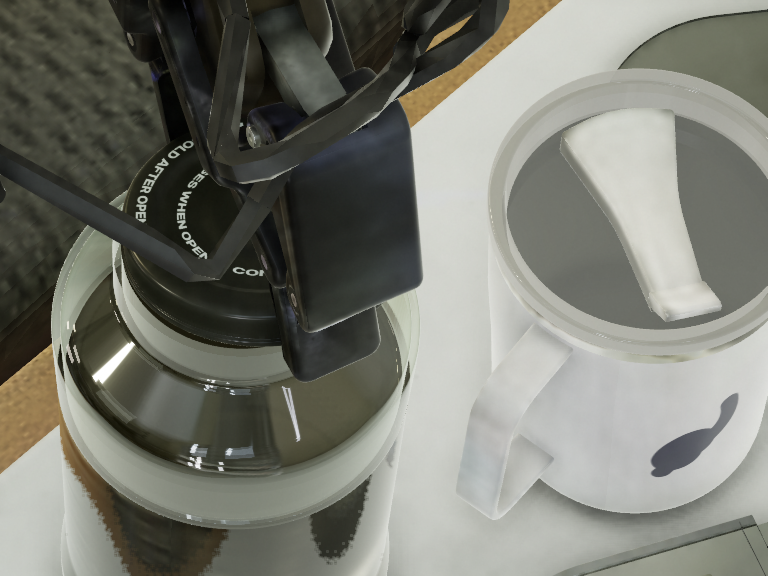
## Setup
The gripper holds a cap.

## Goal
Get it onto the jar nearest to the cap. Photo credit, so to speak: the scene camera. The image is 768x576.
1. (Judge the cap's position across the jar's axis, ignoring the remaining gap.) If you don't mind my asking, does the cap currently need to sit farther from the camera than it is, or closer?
farther
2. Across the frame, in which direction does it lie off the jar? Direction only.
right
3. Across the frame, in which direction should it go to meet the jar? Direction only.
left
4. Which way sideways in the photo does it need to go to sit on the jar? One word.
left
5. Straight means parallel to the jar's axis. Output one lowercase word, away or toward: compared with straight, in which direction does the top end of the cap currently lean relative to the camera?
away
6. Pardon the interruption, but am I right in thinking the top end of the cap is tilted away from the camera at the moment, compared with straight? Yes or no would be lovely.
Yes
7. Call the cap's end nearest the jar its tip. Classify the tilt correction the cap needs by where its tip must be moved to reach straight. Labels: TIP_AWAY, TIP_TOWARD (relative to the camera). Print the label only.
TIP_AWAY
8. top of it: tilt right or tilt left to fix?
right
